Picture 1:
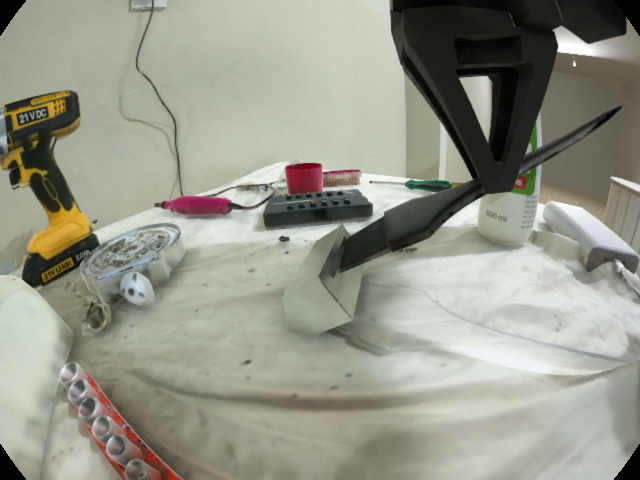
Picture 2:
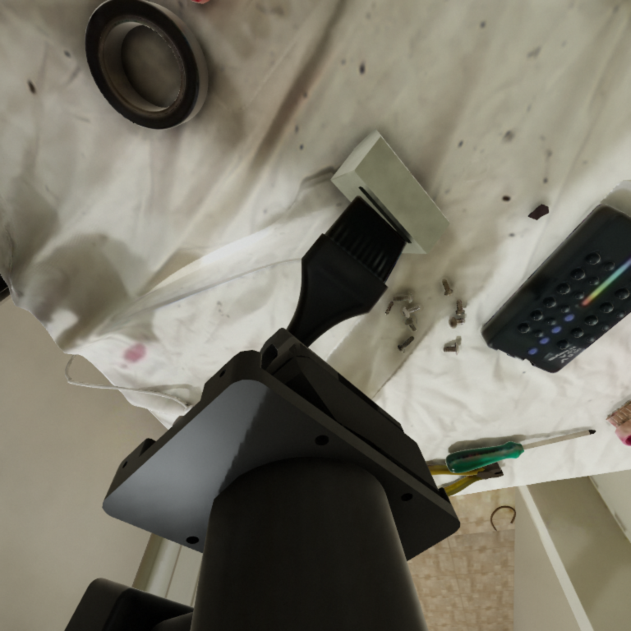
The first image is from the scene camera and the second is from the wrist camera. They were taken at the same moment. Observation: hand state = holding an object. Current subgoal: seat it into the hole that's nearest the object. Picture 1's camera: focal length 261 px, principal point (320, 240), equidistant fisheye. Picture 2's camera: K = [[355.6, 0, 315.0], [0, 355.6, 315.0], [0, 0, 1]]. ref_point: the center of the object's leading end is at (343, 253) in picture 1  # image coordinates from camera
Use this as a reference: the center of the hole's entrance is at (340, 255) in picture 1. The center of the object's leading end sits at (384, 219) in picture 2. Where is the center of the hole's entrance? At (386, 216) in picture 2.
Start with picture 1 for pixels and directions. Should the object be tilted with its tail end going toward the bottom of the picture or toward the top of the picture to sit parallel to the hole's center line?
up

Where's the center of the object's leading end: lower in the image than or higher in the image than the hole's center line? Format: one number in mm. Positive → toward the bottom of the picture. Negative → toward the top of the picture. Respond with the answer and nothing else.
0.1

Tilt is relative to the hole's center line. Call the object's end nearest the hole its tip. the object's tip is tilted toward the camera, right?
yes

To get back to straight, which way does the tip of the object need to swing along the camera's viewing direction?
Away from the camera

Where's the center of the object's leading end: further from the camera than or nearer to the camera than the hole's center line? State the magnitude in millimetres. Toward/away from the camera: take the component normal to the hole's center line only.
further, 0.2 mm

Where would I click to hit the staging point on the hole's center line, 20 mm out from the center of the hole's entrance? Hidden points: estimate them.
(370, 237)

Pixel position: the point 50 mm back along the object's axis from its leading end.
(425, 213)

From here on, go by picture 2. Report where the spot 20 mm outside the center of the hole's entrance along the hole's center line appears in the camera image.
(365, 244)

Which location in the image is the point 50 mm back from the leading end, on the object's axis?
(331, 291)

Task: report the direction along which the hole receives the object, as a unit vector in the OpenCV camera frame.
[0.60, -0.80, 0.10]

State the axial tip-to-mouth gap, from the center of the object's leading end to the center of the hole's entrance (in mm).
2.0 mm

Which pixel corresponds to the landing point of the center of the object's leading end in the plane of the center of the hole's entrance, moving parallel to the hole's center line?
(386, 216)

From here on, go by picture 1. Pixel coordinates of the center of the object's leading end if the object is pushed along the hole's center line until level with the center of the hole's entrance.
(340, 255)

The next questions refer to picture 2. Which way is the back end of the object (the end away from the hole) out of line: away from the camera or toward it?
Away from the camera
